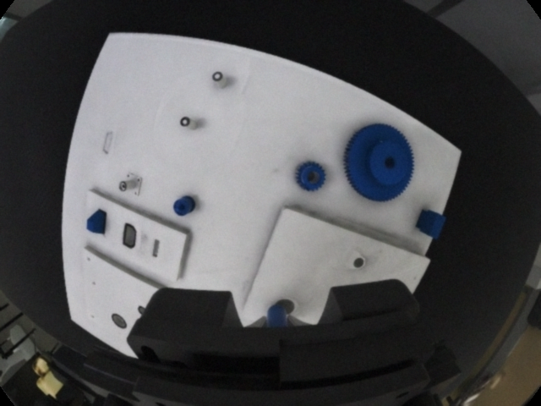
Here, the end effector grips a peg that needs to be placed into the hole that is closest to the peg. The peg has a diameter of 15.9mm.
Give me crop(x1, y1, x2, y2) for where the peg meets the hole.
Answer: crop(240, 280, 340, 380)
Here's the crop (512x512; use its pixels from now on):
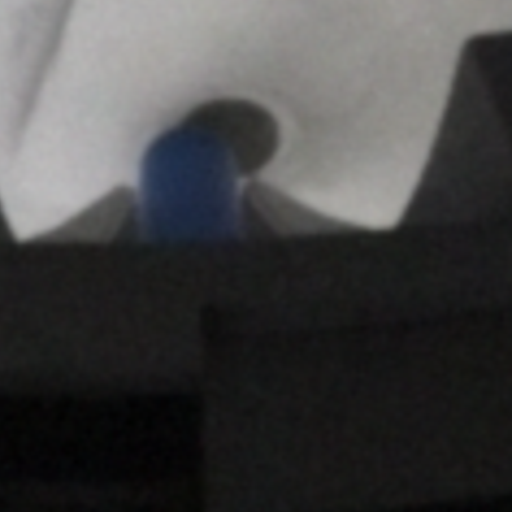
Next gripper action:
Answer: Tilt the peg's tail end 14 degrees away from the viewer, pivoting on its leading end. Move the peg 0.0067 m to the right and 0.0028 m toward the viewer. Then push it straight in.
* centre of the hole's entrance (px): [227, 139]
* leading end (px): [188, 169]
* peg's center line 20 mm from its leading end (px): [189, 222]
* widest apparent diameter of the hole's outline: 103 px
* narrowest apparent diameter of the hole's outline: 80 px
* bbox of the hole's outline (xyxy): [176, 98, 278, 179]
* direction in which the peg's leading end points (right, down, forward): [0.01, 0.06, 1.00]
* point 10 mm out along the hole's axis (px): [230, 176]
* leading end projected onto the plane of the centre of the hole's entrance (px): [187, 154]
